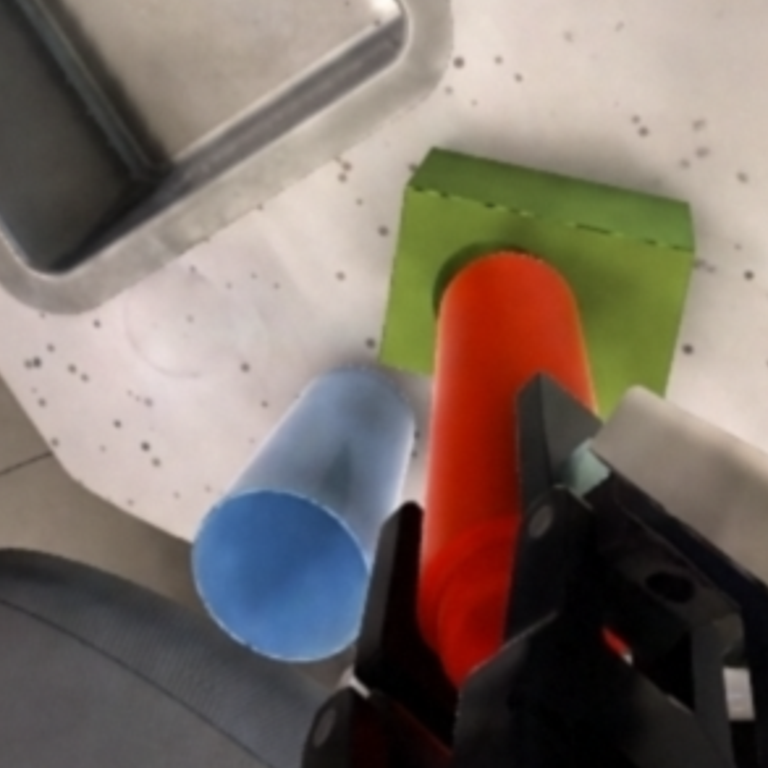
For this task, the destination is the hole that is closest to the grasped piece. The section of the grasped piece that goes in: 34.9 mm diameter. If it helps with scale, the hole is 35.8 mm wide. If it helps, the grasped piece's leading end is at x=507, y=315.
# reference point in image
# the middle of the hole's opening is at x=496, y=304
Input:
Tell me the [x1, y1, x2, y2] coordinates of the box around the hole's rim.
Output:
[432, 240, 562, 366]
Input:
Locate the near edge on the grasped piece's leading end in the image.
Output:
x=526, y=252
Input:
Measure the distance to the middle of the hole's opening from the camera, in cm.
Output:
26.4 cm
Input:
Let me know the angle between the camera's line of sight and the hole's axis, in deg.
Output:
29
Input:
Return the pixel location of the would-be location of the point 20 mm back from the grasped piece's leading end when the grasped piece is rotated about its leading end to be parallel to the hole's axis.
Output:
x=495, y=359
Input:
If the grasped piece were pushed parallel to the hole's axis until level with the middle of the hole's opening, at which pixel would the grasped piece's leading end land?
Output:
x=516, y=285
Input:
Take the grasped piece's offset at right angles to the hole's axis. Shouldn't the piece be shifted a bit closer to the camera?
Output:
No
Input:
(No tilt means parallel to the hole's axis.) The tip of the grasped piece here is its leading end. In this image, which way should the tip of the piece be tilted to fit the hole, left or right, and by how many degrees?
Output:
Right, 10 degrees
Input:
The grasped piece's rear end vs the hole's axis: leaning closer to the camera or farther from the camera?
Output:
Closer
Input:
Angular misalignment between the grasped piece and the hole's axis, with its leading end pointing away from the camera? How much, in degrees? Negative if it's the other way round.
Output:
4
